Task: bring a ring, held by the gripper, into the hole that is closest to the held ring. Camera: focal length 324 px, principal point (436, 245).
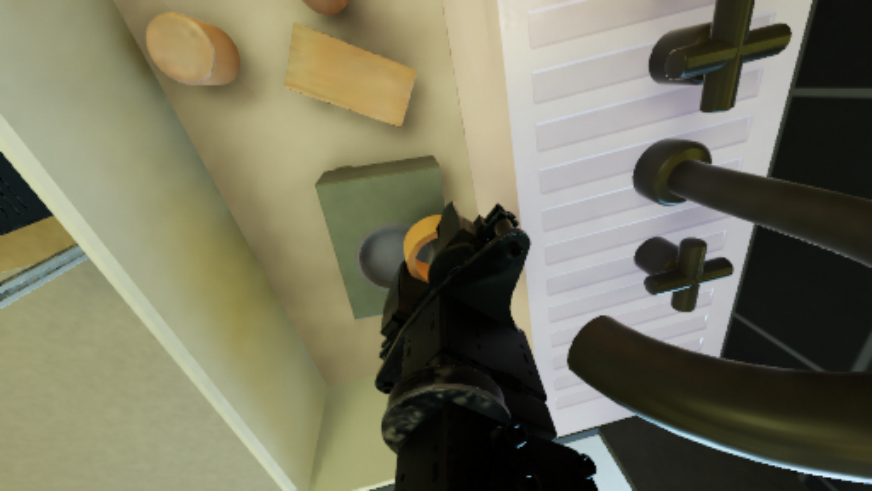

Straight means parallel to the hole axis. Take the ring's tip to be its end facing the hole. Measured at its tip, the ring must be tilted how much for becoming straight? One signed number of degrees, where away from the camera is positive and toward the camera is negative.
+12°

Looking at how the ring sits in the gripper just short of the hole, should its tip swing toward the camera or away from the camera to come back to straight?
Its tip should swing 12° away from the camera.

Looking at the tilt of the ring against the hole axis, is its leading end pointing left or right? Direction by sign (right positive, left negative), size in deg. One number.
-4

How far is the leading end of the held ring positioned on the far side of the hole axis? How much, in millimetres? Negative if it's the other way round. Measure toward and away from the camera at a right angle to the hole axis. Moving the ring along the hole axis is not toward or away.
-11.0

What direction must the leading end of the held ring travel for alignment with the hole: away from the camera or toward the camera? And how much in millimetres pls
Away, 11.0 mm
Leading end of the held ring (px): (436, 243)
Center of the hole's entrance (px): (395, 259)
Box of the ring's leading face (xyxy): [403, 214, 469, 269]
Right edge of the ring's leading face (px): (469, 236)
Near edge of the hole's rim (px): (388, 227)
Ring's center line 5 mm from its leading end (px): (438, 248)
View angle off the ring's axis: 39°
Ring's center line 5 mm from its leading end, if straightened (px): (438, 247)
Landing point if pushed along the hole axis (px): (434, 236)
